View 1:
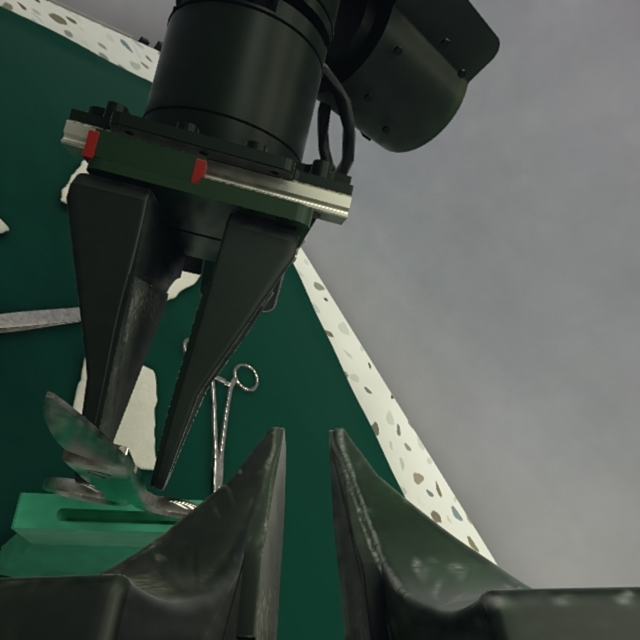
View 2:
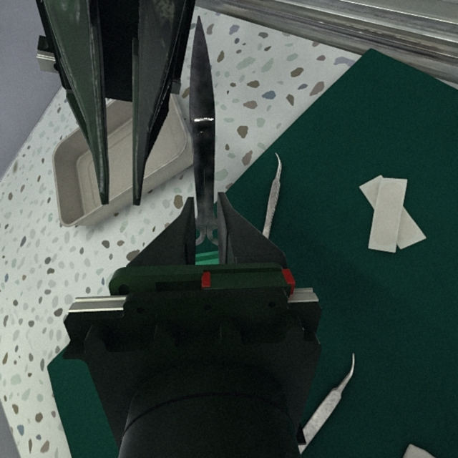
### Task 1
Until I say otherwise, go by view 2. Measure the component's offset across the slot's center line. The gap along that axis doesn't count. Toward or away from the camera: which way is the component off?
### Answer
Toward the camera
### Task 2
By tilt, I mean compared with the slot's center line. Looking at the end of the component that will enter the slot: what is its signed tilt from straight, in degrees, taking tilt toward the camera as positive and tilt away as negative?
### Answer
6°
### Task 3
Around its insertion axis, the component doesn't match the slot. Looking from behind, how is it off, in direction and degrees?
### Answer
Clockwise by 8°
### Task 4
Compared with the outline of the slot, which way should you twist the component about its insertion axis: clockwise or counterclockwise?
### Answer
Twist it counterclockwise.
